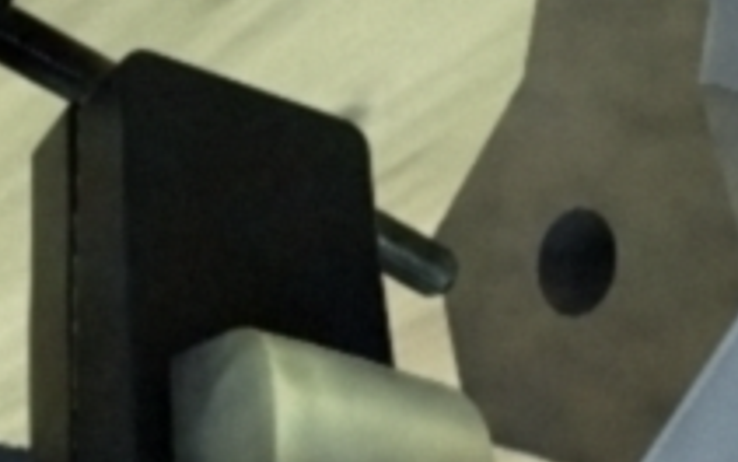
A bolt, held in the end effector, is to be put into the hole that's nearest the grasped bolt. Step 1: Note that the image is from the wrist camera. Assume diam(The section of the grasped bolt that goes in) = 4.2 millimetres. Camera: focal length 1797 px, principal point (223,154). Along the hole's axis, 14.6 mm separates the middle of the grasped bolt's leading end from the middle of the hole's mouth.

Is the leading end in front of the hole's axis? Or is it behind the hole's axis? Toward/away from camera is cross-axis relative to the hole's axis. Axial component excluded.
In front

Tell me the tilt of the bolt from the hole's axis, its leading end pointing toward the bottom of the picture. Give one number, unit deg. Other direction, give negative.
18

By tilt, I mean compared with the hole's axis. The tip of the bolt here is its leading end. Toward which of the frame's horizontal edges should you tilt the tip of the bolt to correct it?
Toward the top edge

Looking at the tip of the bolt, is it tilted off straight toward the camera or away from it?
Toward

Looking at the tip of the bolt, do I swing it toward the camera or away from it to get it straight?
Away

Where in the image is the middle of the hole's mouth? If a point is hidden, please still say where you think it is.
(576,262)

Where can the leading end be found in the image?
(446,277)

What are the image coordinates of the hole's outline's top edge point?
(584,207)

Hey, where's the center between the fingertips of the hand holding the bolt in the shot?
(197,124)

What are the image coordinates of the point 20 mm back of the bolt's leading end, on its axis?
(237,162)

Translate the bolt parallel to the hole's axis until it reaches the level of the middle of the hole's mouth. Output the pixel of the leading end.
(579,298)

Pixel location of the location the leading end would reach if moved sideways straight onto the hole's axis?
(443,239)
